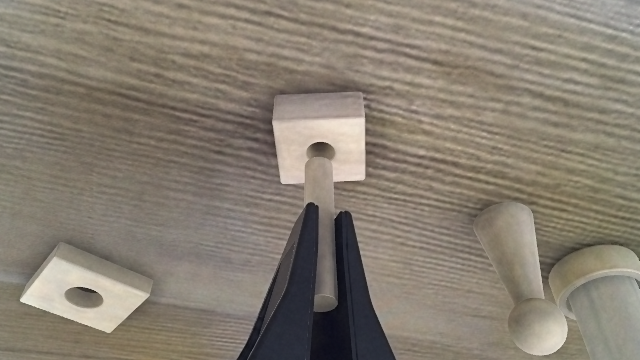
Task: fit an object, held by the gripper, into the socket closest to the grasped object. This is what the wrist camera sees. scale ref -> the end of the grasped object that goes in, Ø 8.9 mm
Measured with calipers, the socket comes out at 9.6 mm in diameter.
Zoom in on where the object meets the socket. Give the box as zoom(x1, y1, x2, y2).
zoom(190, 30, 410, 250)
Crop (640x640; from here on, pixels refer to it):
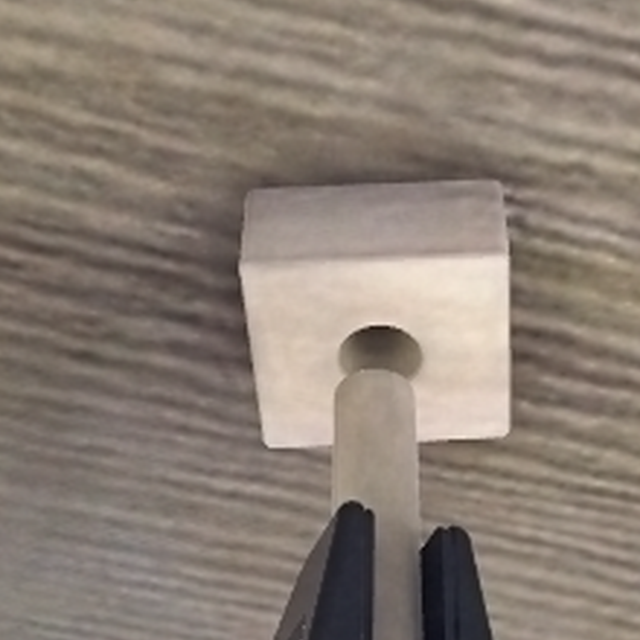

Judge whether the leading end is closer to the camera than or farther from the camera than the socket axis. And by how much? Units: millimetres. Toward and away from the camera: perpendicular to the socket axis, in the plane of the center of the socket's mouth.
Closer, 7 mm

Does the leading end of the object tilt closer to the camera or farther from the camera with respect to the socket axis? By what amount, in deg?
Closer, 5°

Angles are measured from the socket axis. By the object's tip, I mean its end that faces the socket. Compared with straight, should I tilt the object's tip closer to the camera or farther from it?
Farther from the camera.

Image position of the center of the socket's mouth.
(380, 360)

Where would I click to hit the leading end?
(374, 393)

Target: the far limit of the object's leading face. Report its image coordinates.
(374, 421)

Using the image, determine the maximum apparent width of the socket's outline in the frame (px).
83 px

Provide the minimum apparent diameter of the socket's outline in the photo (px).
63 px

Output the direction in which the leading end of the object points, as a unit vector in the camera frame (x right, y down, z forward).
[-0.02, -0.75, 0.66]

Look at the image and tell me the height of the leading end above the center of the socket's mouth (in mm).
13 mm

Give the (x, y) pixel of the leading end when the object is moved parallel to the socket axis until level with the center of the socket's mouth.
(373, 314)

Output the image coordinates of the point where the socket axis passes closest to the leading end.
(380, 440)

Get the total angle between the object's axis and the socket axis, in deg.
5°
